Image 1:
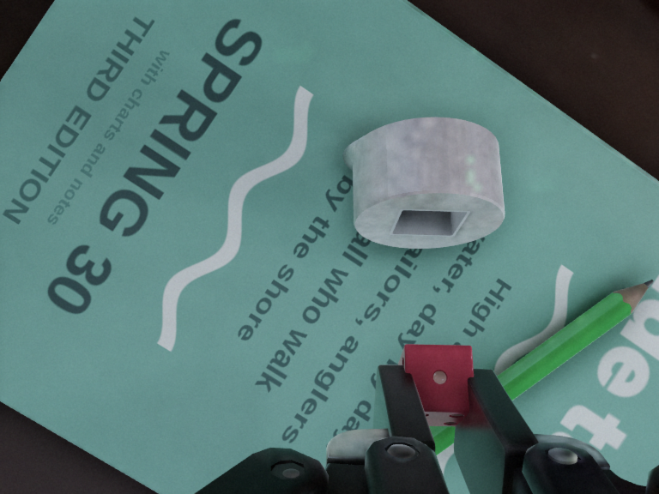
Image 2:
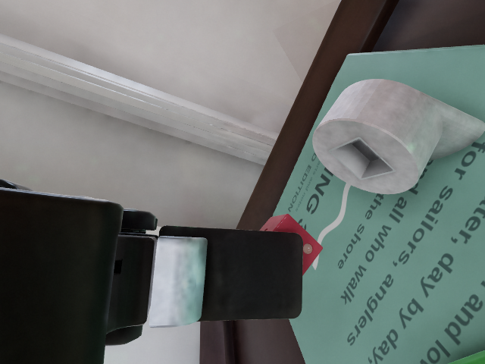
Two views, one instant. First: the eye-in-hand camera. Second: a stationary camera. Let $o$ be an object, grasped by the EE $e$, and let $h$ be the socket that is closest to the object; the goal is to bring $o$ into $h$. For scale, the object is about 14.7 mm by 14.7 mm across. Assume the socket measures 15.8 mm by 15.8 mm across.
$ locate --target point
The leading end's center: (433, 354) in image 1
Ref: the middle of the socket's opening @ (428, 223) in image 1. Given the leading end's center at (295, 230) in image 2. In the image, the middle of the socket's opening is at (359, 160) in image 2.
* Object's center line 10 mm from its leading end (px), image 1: (435, 397)
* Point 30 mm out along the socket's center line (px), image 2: (316, 230)

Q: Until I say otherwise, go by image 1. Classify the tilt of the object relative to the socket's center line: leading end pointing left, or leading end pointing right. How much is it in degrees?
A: 0 deg

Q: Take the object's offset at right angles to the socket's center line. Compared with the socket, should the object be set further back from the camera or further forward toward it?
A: Further back

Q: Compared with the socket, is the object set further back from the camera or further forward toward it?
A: Further forward
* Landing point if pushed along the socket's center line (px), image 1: (426, 215)
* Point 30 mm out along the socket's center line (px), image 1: (434, 341)
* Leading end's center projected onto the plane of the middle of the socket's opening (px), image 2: (346, 151)

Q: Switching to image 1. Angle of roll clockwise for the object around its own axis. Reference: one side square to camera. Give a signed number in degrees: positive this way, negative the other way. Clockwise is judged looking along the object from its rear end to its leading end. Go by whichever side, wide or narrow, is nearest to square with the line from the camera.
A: 9
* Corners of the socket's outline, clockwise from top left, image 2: (330, 151), (359, 138), (393, 170), (360, 178)

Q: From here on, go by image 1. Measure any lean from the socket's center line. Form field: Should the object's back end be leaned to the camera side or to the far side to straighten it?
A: The back end should be leaned 6° to the far side.

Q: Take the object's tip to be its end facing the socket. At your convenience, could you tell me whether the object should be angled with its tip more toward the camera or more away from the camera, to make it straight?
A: Toward
